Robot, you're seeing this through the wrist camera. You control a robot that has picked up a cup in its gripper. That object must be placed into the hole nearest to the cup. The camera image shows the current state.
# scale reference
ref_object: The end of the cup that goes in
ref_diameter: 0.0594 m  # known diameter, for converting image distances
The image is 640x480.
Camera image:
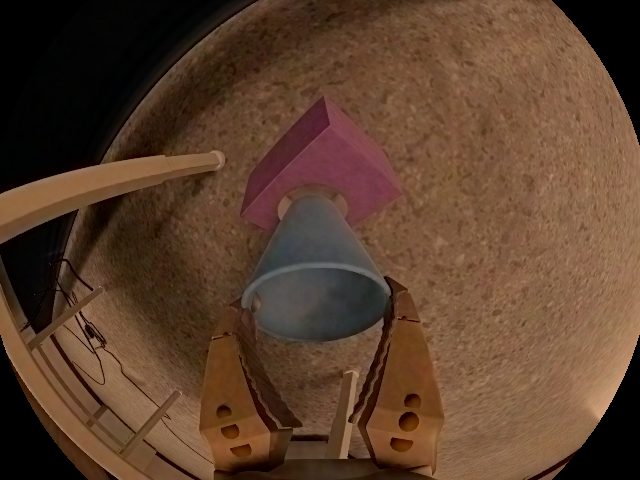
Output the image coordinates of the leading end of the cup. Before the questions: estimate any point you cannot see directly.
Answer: (311, 214)

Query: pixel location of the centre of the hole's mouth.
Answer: (312, 212)

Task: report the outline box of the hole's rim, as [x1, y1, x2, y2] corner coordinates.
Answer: [277, 186, 347, 233]

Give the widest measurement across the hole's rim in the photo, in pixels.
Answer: 70

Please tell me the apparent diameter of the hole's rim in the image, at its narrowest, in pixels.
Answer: 47

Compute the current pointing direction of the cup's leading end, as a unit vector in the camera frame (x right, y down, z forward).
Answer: [-0.05, -0.67, 0.74]

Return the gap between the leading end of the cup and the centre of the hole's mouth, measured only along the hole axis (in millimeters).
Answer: 6.9

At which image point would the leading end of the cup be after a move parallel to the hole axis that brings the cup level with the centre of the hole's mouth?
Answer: (311, 208)

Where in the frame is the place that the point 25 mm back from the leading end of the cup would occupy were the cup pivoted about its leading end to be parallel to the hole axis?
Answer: (313, 239)

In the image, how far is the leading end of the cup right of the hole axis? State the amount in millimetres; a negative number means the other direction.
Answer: -0.8

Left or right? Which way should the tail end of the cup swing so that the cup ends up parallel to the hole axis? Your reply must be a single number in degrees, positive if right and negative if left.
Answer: 0

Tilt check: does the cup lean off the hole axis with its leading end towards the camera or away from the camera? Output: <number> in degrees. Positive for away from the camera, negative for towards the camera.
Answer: 12

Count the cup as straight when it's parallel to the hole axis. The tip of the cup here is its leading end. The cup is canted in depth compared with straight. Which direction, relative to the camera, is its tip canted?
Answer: Away from the camera
